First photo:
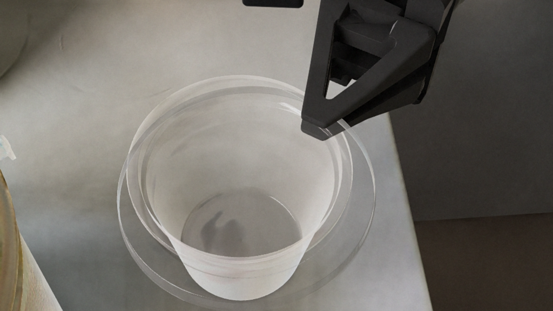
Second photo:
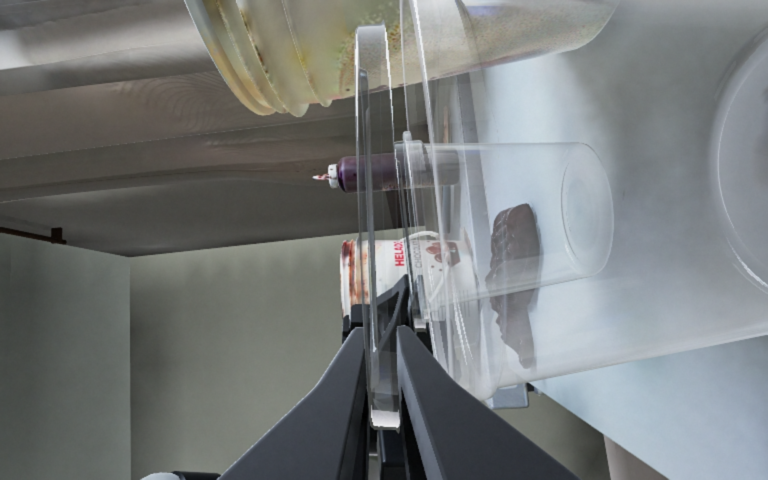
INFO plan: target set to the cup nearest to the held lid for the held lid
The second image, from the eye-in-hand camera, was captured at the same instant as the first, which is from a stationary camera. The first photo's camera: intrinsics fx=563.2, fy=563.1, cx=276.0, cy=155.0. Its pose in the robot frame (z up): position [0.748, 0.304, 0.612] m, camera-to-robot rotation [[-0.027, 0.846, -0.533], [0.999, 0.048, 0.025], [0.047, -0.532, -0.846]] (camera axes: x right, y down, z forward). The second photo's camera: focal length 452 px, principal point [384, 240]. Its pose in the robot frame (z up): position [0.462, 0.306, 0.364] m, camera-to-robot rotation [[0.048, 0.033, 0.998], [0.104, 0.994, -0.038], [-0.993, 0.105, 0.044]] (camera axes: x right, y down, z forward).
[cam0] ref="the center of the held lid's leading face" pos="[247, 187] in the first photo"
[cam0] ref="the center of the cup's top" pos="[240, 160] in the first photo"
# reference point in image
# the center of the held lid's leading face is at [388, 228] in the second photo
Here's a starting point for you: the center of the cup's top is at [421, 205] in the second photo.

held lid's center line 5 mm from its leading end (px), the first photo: [246, 182]
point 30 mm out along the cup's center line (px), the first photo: [240, 128]
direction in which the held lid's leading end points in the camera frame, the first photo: [0.02, 0.59, 0.81]
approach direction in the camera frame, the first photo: [-0.05, 0.53, 0.85]
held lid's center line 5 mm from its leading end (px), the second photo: [373, 229]
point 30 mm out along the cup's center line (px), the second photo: [317, 216]
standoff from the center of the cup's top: 10.9 mm
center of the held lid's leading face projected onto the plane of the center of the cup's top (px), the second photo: [420, 225]
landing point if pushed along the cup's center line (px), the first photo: [246, 198]

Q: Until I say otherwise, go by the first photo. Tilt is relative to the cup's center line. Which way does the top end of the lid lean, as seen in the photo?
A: Left

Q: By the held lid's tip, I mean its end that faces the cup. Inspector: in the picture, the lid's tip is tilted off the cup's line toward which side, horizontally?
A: Right

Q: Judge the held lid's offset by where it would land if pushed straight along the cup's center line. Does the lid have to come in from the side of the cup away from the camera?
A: No

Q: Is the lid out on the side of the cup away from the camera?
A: No

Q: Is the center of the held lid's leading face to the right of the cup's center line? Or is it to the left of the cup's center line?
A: right

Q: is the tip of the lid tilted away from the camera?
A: no
